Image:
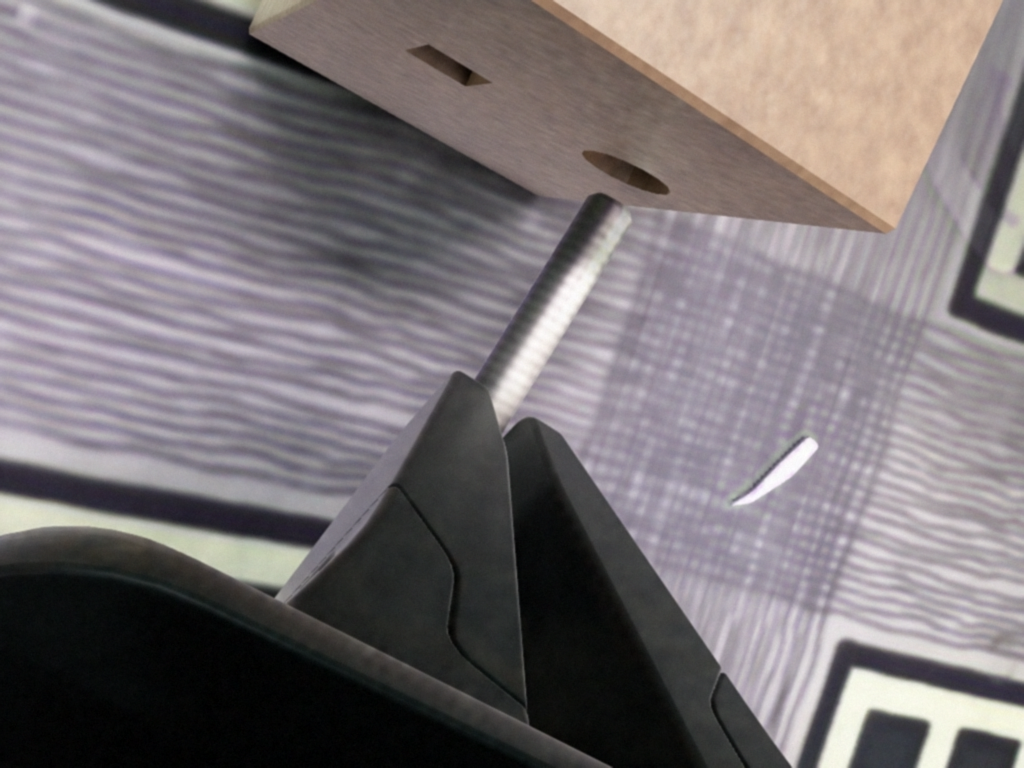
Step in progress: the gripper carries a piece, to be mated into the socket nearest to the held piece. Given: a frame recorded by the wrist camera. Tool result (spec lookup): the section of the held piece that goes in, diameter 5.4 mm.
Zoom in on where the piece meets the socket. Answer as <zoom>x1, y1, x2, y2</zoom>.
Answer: <zoom>410, 90, 840, 520</zoom>
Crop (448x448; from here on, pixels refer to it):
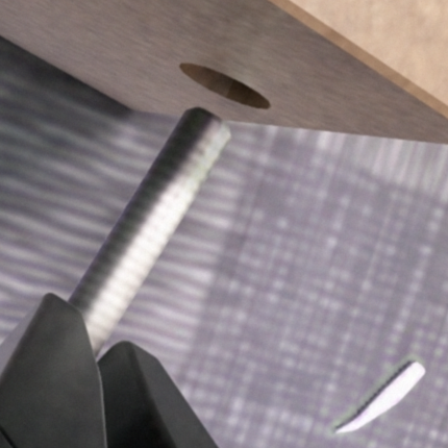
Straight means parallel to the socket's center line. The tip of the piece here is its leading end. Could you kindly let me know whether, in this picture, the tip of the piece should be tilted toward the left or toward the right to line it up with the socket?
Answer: The tip should be tilted toward the left.
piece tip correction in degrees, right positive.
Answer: -7
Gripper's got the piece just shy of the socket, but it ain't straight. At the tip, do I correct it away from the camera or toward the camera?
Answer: Toward
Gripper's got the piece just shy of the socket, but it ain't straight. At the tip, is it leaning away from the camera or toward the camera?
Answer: Away
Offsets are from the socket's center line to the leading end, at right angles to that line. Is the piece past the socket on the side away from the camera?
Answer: Yes
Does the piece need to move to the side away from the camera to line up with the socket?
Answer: No
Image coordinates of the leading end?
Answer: (212, 118)
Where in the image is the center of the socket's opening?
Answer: (224, 86)
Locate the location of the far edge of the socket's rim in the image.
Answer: (220, 95)
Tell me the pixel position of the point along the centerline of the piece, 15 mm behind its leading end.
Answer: (134, 244)
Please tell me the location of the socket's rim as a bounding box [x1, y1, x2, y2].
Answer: [179, 63, 270, 109]
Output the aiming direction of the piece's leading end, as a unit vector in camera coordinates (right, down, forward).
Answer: [0.53, -0.85, 0.03]
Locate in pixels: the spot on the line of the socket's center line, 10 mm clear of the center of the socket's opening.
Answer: (181, 180)
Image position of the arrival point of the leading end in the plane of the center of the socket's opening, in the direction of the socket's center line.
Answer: (222, 97)
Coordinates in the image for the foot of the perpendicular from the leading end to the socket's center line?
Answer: (214, 108)
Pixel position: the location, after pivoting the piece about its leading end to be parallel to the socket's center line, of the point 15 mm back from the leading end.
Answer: (149, 252)
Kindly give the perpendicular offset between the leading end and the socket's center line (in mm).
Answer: 5.4
